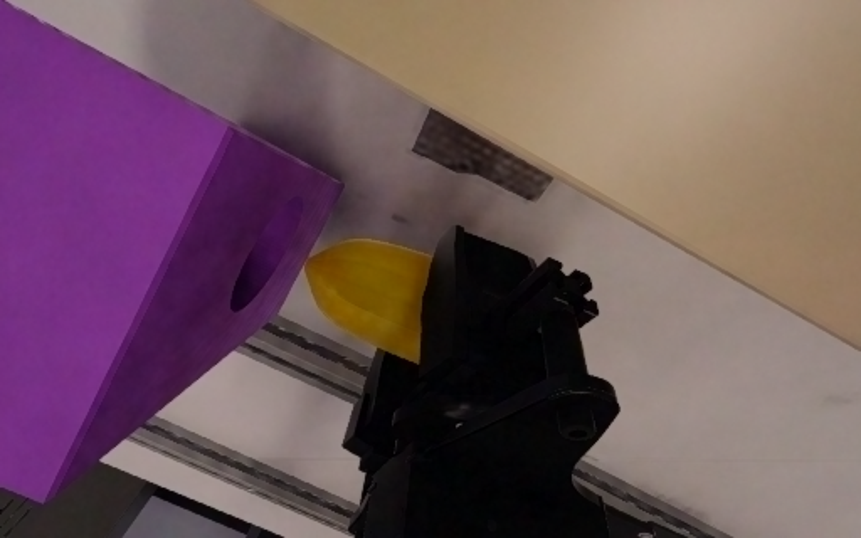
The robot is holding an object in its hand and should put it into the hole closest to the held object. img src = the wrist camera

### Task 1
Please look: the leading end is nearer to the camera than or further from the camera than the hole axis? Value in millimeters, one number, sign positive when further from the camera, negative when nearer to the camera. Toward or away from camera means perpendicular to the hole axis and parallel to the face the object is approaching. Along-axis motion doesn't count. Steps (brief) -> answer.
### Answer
Leading end at [305, 263], hole at [269, 253]
Gap along the axis ≈ 8.7 mm
Pushed straight in, it lands at [275, 248]
Its miss has a component of 2.6 px further from the camera
Scale that way ≈ 0.85 px/mm
Offset = 2.6 / 0.85 = 3.1 mm
Answer: 3.1

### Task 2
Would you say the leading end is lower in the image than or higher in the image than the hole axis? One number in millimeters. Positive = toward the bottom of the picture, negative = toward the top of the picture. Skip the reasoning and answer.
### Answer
-2.0

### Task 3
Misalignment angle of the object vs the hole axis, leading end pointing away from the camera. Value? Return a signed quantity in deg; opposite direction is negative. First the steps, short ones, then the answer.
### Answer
If it were straight, the object would be seen about 82° from end-on
It's seen about 92° from end-on
Its back end leans 92 - 82 = 10° further from the camera, so its leading end points nearer to the camera
Answer: -10

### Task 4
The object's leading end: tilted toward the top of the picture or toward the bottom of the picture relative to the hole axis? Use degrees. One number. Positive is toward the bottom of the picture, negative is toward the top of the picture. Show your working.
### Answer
Leading end at [305, 263]
30 mm back along its center line: [403, 300]
If it were straight, that would be at [401, 313]
The difference has a component of 13.3 px toward the top of the picture
At about 3.46 px/mm, that's 13.3 / 3.46 = 3.8 mm
Its back end leans asin(3.8 / 30) = 7° that way, so its leading end points toward the bottom of the picture
Answer: 7

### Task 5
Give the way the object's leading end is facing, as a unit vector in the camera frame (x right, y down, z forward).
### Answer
[-0.88, -0.36, -0.32]
